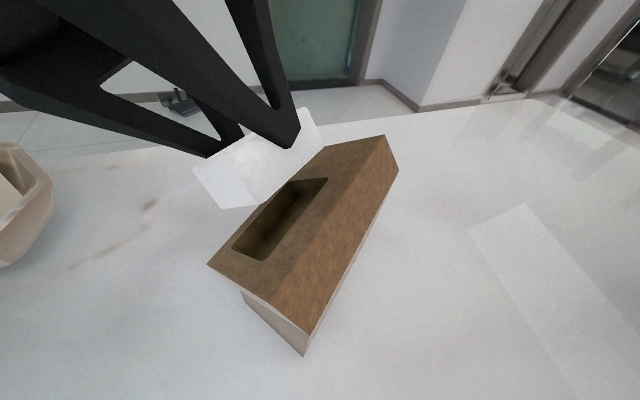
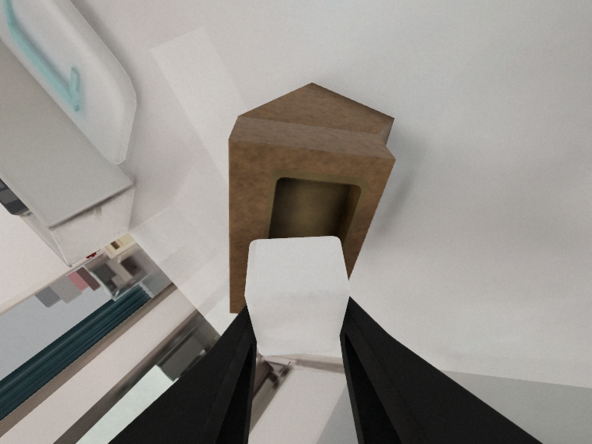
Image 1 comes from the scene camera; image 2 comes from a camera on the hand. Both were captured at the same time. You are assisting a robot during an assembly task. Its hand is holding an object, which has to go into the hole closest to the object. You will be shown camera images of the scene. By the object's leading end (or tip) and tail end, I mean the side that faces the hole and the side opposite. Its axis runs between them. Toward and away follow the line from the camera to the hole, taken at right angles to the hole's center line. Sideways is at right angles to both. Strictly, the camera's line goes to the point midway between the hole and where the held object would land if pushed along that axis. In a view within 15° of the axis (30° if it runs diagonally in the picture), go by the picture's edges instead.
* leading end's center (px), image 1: (277, 176)
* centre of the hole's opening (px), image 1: (280, 212)
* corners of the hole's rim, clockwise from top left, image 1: (289, 179), (330, 177), (265, 263), (229, 248)
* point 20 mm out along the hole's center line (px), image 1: (257, 185)
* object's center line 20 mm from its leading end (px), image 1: (255, 140)
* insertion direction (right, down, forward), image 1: [0.49, 0.71, 0.51]
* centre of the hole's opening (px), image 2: (307, 234)
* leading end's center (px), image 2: (294, 276)
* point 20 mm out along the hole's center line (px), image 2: (310, 267)
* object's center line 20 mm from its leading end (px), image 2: (296, 322)
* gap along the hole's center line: 18 mm
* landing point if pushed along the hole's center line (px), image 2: (293, 248)
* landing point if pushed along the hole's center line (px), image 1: (295, 200)
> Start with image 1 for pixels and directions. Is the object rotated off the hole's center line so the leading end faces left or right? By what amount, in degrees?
left, 7°
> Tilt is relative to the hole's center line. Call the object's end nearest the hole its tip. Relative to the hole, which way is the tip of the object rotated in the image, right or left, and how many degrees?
Left, 7 degrees
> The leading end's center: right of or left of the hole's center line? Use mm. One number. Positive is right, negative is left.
+11
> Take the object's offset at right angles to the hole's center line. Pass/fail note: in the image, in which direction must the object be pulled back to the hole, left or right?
Left
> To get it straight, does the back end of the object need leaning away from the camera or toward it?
Toward the camera
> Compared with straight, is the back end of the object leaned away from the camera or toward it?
Away from the camera
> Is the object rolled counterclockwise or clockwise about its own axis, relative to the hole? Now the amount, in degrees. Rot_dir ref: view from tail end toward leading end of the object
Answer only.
counterclockwise, 10°
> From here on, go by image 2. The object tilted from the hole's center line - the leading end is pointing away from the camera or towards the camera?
towards
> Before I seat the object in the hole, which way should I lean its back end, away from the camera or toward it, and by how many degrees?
Toward the camera, by 8 degrees.
